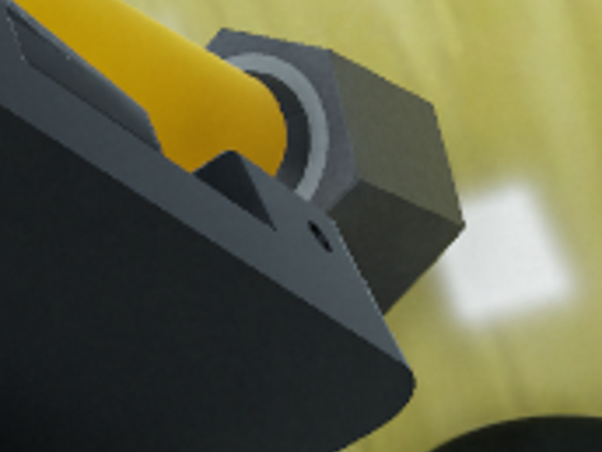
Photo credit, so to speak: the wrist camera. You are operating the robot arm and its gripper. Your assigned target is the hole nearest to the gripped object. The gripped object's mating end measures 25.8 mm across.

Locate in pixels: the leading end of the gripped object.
[230, 139]
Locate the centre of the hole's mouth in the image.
[241, 145]
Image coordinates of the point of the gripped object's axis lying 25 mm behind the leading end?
[160, 108]
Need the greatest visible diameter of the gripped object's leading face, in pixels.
127 px
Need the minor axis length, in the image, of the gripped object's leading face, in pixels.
114 px
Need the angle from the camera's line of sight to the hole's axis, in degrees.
37°
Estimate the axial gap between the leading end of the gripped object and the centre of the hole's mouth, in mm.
3.5 mm
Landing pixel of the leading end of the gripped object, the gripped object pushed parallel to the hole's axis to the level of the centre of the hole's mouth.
[241, 144]
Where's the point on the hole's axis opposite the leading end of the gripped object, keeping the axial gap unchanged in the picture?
[230, 140]
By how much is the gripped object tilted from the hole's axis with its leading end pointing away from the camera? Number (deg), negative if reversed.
7
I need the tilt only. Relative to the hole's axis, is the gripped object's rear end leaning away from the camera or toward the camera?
toward
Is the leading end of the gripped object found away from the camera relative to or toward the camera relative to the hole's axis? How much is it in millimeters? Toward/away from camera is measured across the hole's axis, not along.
away, 0.2 mm
